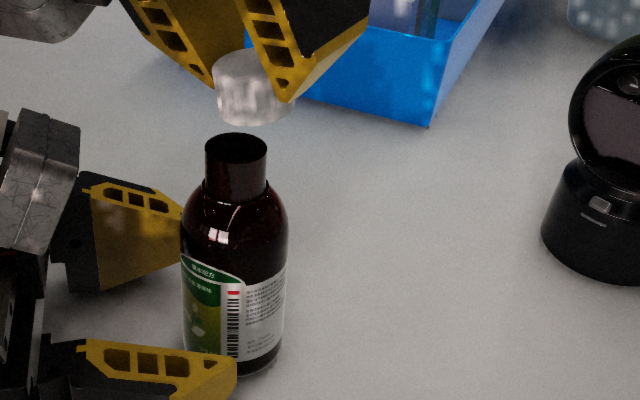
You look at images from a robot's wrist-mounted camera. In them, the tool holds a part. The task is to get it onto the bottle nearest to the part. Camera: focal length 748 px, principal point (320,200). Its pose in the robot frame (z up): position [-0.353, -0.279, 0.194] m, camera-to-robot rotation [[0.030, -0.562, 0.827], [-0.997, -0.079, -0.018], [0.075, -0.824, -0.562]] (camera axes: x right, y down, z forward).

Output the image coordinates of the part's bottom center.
(257,108)
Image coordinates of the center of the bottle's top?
(236,147)
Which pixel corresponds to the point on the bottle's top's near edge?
(235,164)
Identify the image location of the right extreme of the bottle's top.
(267,148)
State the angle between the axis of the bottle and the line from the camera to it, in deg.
59°
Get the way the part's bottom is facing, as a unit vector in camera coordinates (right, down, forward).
[0.11, 0.82, 0.56]
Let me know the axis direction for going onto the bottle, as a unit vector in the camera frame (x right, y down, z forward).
[-0.08, 0.82, 0.56]
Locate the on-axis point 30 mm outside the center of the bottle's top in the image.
(237,80)
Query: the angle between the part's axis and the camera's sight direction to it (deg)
64°
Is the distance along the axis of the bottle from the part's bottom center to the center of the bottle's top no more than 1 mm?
no
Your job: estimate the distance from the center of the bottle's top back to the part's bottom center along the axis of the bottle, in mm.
20.0 mm
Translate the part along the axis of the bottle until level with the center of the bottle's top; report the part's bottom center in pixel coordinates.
(256,152)
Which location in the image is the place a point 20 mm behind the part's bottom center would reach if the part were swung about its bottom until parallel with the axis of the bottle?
(258,61)
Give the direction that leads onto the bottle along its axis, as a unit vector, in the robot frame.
[0.00, 0.00, -1.00]
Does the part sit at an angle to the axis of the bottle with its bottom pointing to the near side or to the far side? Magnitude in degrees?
near side, 1°
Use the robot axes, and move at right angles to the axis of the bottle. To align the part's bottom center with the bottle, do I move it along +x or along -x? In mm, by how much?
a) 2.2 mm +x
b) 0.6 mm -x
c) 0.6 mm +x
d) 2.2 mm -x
a
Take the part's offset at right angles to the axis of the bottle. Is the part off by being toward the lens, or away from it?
Toward the lens, 3.0 mm.
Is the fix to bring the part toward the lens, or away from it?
Away from the lens, 3.0 mm.
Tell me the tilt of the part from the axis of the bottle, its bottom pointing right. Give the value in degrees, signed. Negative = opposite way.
11
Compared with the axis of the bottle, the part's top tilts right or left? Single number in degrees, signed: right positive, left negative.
-11
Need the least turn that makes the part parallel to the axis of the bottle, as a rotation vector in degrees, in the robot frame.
[11, 0, 0]
